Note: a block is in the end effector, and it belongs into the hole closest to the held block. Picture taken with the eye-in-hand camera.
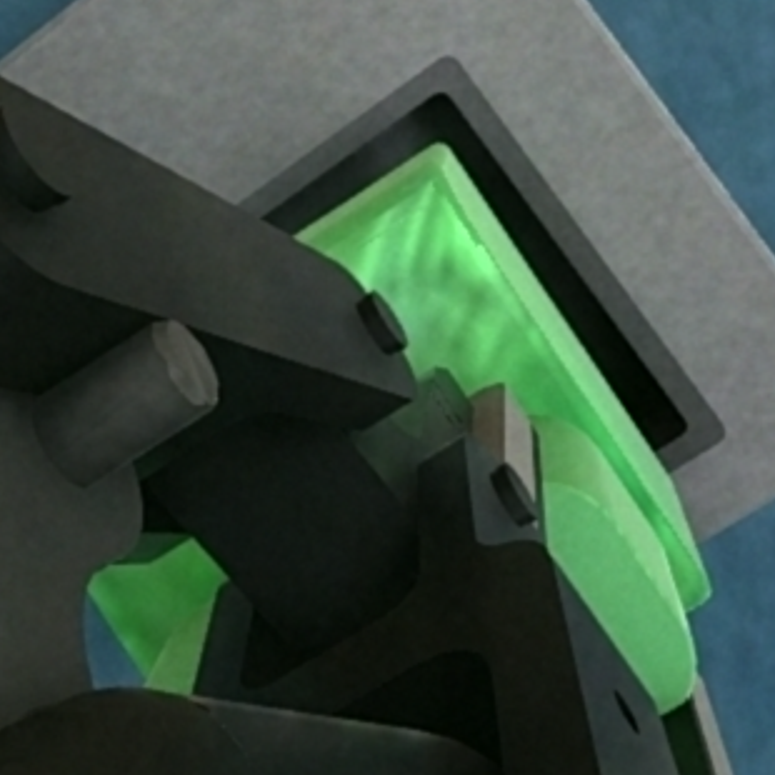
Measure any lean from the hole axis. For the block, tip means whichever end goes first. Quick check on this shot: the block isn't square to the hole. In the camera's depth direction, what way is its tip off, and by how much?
Away from the camera, 4°

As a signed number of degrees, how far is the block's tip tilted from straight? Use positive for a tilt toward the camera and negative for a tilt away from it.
-4°

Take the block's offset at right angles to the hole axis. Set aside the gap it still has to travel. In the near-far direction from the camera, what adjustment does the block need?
Move it nearer the camera.

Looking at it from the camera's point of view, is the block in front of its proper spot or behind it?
behind

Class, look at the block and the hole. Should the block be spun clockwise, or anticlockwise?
anticlockwise

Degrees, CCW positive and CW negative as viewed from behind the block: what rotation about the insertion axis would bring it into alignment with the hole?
2°

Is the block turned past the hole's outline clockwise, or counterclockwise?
clockwise
